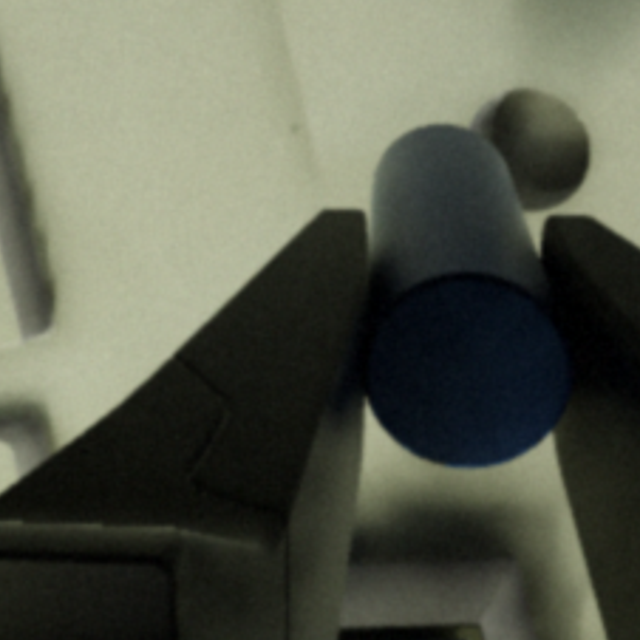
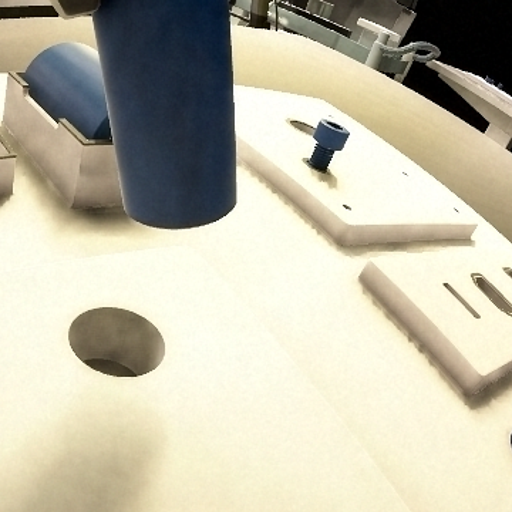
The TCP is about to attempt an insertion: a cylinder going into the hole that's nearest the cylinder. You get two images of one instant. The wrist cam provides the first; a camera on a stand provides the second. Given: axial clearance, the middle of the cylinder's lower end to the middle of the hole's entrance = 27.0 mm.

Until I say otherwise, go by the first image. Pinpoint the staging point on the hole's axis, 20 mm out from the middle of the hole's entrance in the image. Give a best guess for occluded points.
(489, 175)

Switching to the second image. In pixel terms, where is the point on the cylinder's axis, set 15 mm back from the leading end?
(170, 104)

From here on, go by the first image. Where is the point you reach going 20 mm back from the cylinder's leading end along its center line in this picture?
(449, 247)

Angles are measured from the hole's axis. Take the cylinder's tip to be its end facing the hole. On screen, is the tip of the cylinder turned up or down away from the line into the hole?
up

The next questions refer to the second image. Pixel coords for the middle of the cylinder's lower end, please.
(180, 202)

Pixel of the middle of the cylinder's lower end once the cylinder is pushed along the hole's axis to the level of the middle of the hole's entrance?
(138, 336)

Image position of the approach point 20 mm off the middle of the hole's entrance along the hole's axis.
(144, 243)

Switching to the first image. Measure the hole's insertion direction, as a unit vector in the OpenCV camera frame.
[0.40, -0.09, 0.91]

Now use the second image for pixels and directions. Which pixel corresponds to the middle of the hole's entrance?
(117, 339)

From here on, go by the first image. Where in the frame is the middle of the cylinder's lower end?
(441, 190)

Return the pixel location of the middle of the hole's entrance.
(527, 149)

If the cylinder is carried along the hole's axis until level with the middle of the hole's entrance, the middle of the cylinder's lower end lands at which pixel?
(498, 153)

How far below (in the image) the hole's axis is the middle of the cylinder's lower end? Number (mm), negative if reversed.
1

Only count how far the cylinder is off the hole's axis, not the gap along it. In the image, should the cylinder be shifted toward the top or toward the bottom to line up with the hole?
Toward the top
